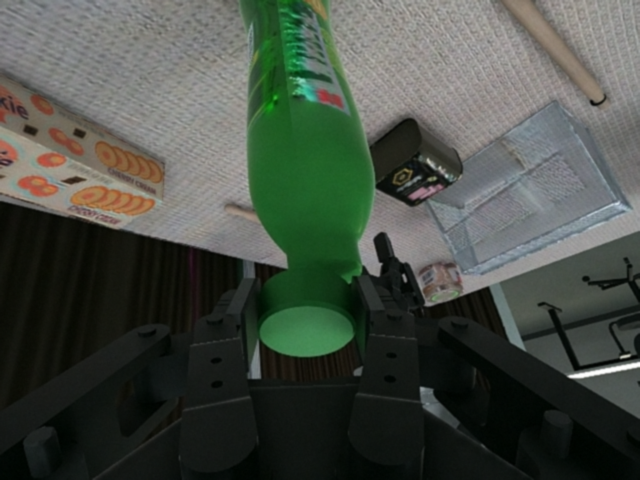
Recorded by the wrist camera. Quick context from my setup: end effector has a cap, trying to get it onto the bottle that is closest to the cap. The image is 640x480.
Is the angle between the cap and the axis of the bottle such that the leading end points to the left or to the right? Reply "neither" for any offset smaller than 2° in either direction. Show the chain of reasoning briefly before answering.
Leading end at x=306, y=298
10 mm back along its center line: x=306, y=317
If it were straight, that would be at x=309, y=320
The difference has a component of 2.0 px to the left
At about 2.41 px/mm, that's 2.0 / 2.41 = 0.8 mm
Its tail end leans asin(0.8 / 10) = 5° that way, so its leading end points to the right
Answer: right
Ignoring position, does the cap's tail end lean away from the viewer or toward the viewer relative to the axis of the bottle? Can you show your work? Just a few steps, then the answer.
If it were straight, the cap would be seen about 70° from end-on
It's seen about 53° from end-on
Its tail end leans 70 - 53 = 17° toward the viewer, so its leading end points away from the viewer
Answer: toward
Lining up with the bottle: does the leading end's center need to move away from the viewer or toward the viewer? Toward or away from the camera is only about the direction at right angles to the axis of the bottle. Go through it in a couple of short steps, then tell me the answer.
Leading end at x=306, y=298, bottle at x=326, y=277
Gap along the axis ≈ 10.0 mm
Pushed straight on, it lands at x=303, y=276
Its miss has a component of 3.4 px toward the viewer
Scale that way ≈ 0.86 px/mm
Offset = 3.4 / 0.86 = 4.0 mm
Answer: away
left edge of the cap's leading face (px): x=260, y=301
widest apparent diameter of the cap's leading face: 93 px
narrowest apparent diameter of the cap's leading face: 56 px
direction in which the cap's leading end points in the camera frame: [-0.03, -0.70, 0.72]
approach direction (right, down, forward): [-0.13, -0.87, 0.47]
